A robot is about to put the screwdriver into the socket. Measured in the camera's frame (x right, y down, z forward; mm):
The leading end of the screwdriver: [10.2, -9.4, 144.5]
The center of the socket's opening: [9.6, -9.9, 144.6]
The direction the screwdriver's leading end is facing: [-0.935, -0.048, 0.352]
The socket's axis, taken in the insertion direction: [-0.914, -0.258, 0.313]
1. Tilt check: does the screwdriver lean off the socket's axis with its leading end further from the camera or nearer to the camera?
further
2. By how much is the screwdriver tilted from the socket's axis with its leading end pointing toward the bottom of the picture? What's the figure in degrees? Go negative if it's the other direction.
12
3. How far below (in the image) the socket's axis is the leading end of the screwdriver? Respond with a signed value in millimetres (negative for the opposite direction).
0.4
